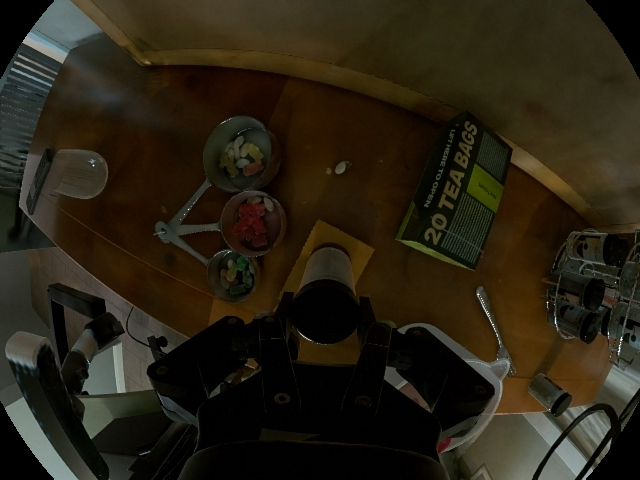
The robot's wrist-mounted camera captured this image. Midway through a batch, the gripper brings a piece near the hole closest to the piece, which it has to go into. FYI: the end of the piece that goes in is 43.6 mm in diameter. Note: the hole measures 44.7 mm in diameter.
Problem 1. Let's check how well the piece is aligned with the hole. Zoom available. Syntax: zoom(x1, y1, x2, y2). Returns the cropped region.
zoom(240, 190, 380, 330)
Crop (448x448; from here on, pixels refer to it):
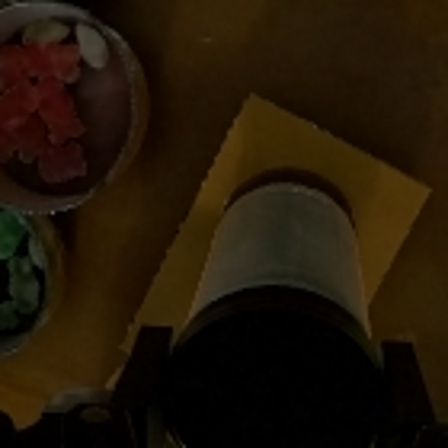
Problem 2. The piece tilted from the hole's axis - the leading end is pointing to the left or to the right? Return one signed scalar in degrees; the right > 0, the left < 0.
1
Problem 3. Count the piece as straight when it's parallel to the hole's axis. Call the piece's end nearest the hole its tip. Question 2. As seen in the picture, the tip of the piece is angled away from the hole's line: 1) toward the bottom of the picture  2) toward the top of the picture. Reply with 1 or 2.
2
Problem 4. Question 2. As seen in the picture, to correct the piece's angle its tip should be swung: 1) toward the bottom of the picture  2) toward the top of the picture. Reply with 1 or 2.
1
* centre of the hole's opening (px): [287, 238]
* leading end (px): [285, 250]
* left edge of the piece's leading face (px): [214, 249]
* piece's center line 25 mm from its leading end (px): [282, 283]
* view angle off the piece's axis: 21°
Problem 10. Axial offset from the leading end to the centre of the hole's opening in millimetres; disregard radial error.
Hard to tell from nearly end-on: roughly 0 to 26 mm. A look from the side would help.
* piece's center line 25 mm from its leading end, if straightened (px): [283, 266]
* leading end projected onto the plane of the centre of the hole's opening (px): [285, 246]
